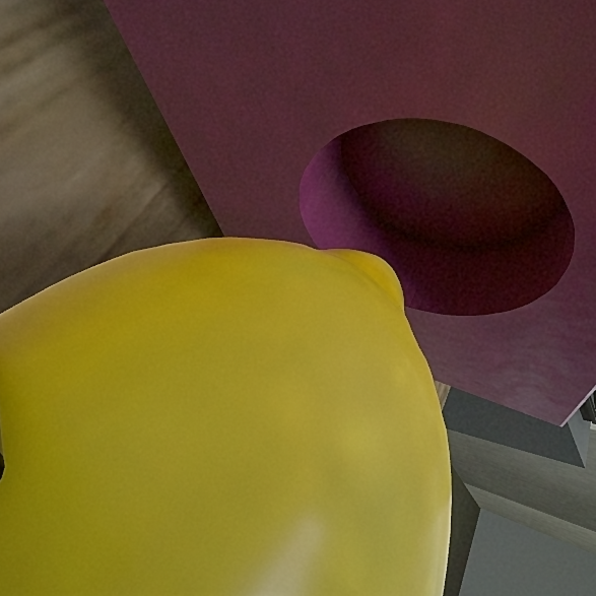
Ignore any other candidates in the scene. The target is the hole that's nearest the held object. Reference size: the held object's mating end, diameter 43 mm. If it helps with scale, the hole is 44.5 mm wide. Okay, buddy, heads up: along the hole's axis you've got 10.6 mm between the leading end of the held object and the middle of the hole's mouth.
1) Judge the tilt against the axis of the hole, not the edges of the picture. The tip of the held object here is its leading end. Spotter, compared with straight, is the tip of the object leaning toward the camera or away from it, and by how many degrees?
Toward the camera, 4°

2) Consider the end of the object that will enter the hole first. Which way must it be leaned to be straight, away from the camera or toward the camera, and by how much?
Away from the camera, 4°

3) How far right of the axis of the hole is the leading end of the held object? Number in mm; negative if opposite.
-2.5

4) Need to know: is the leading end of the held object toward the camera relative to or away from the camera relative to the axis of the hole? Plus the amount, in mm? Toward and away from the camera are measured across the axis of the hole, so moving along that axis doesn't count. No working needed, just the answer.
Toward, 3.4 mm

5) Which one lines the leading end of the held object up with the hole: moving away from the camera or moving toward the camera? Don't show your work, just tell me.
Away

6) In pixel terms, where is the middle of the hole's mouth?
(411, 236)

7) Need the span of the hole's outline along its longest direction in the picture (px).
280 px

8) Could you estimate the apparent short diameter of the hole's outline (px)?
190 px

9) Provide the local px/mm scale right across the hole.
6.0

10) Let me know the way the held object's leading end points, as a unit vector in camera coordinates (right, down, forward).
[0.67, -0.66, 0.33]

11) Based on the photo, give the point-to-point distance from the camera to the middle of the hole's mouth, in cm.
7.0 cm

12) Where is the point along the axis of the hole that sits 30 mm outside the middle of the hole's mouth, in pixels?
(340, 387)

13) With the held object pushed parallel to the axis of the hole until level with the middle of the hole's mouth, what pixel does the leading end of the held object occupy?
(404, 218)

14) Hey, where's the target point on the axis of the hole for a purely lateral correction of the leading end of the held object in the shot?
(390, 281)

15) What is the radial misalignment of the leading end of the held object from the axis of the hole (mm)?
4.2 mm
